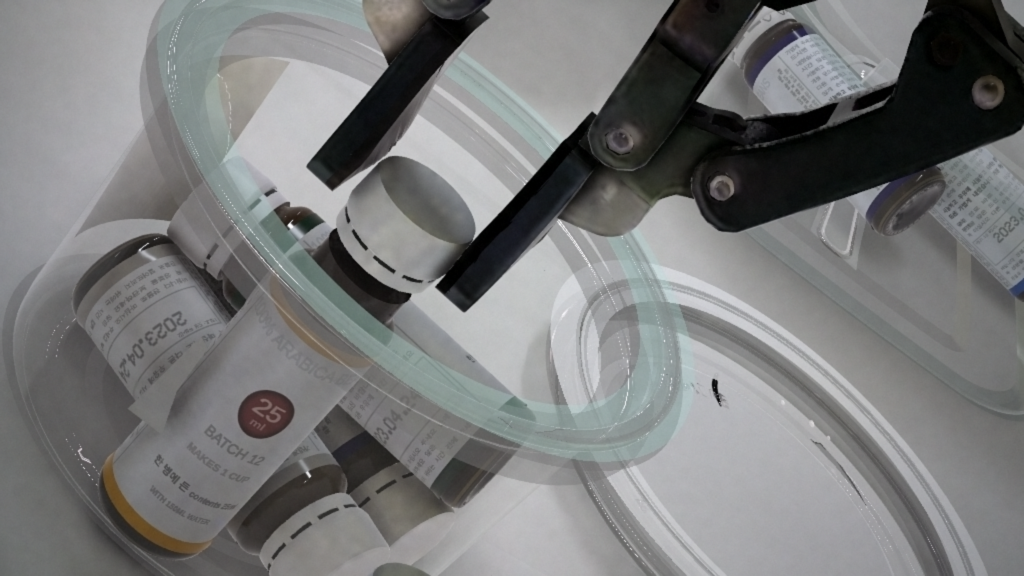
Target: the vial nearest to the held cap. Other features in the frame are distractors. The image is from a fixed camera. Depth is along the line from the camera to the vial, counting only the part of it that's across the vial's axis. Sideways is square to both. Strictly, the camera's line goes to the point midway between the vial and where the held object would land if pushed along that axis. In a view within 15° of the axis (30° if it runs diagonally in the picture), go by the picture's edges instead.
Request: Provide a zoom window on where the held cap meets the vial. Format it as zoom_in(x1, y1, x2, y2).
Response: zoom_in(300, 190, 470, 360)
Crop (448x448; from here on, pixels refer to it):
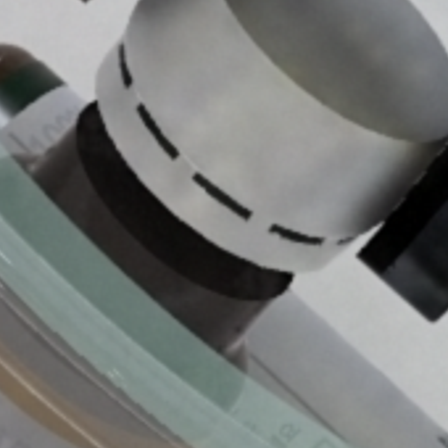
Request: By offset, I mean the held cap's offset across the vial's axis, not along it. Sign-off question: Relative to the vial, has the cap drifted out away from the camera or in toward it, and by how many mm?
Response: Out away from the camera, 1.6 mm
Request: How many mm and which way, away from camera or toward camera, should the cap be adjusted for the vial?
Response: 1.6 mm toward the camera.
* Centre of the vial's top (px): [186, 198]
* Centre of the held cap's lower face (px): [219, 158]
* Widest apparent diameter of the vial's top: 269 px
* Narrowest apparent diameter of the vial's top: 125 px
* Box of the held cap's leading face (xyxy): [93, 44, 343, 273]
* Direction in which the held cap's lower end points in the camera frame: [-0.60, 0.66, 0.45]
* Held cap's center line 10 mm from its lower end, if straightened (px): [308, 59]
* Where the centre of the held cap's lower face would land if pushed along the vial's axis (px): [192, 188]
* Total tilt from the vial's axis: 1 degree
